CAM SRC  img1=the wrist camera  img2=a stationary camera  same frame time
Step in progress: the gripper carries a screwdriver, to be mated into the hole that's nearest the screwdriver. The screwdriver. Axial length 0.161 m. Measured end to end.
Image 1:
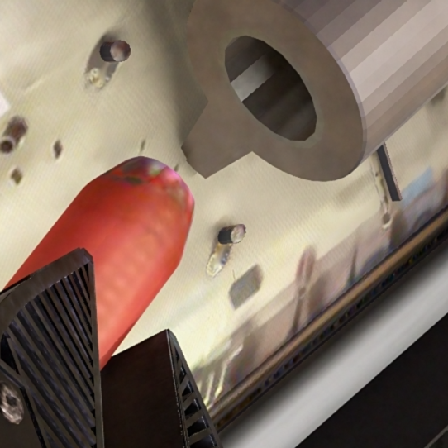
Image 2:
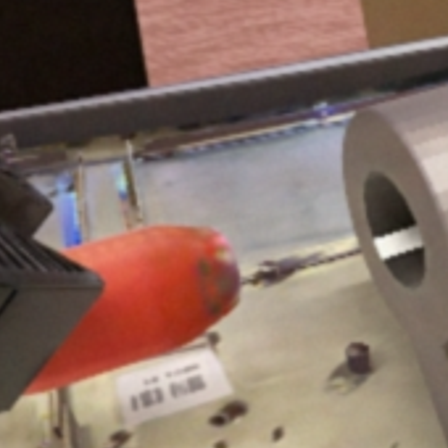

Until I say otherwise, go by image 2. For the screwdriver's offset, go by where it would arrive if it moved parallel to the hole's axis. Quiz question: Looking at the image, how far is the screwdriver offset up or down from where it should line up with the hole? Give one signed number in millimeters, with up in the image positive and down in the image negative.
+3.6 mm
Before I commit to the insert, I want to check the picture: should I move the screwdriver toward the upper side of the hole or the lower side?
Move it toward the lower side in the picture.
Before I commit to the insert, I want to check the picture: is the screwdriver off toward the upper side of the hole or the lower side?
It's off toward the upper side in the picture.
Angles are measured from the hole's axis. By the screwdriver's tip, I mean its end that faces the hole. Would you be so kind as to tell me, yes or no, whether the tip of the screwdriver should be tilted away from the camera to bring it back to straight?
No
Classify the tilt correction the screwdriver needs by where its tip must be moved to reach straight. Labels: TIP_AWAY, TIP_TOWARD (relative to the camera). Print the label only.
TIP_TOWARD
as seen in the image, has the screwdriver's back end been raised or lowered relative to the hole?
it's been lowered.
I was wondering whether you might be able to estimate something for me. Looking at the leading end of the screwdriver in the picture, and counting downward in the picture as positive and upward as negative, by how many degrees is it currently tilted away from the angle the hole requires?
-4°
